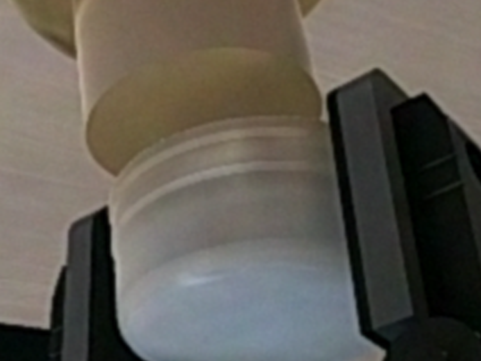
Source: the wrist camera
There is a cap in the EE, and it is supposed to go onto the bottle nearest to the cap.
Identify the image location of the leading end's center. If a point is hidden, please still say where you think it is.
[250, 198]

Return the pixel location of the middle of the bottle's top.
[204, 126]

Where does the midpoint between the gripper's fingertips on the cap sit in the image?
[252, 207]

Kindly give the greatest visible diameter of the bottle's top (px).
240 px

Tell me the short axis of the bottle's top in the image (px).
139 px

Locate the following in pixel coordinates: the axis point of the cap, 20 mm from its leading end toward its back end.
[265, 325]

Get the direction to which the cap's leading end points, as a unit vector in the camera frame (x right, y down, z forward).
[-0.05, -0.85, 0.53]

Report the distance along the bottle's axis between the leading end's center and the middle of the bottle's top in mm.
11.5 mm

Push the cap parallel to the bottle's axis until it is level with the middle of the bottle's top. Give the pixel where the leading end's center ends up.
[238, 133]

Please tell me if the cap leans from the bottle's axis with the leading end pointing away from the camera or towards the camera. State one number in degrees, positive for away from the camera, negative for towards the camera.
0.0

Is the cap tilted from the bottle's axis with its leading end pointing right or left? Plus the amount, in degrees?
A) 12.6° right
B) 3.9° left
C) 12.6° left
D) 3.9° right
D

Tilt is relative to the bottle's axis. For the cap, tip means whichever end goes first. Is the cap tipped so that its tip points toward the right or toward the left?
Its tip points toward the right.

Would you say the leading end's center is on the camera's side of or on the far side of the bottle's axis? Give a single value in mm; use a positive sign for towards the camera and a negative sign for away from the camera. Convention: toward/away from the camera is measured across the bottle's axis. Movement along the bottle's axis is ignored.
-3.6

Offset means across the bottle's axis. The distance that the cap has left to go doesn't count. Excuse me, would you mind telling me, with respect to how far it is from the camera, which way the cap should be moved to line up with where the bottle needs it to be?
Nearer the camera

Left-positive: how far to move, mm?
4.8 mm

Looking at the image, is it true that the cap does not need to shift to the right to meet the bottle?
Yes
